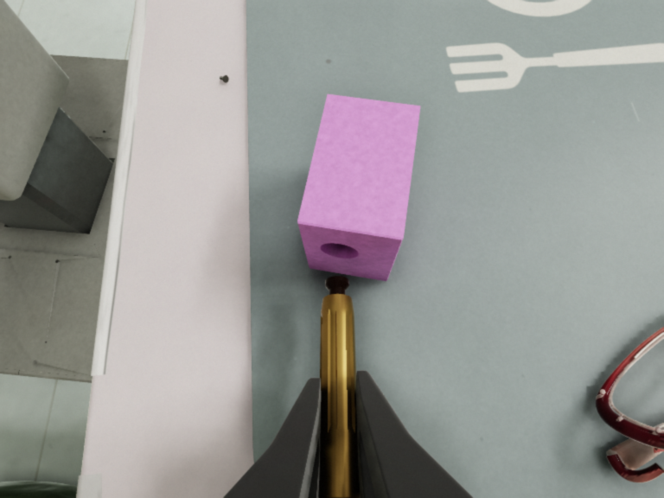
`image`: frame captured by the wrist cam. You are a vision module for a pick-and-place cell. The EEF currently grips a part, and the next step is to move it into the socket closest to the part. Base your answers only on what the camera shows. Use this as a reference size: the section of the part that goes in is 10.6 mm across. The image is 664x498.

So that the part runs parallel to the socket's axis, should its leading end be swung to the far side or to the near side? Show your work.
If it were straight, the part would be seen about 74° from end-on
It's seen about 63° from end-on
Its back end leans 74 - 63 = 11° to the near side, so its leading end points to the far side
=> Near side

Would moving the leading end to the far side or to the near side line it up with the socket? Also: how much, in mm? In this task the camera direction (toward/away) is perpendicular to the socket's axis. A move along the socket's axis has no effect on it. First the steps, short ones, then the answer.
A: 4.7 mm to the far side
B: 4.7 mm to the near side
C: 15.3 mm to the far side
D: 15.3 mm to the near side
Leading end at (337, 280), socket at (339, 251)
Gap along the axis ≈ 8.7 mm
Pushed straight in, it lands at (341, 256)
Its miss has a component of 4.7 px to the far side
Scale that way ≈ 1.01 px/mm
Offset = 4.7 / 1.01 = 4.7 mm
=> B

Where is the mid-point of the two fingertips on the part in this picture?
(338, 391)

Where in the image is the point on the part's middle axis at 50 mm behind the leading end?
(338, 449)

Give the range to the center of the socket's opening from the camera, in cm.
12.9 cm

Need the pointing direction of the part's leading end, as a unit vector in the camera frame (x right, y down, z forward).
[0.00, -0.85, 0.52]

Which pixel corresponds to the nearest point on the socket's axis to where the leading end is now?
(334, 276)

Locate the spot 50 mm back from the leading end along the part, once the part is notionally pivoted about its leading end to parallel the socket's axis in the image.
(306, 445)
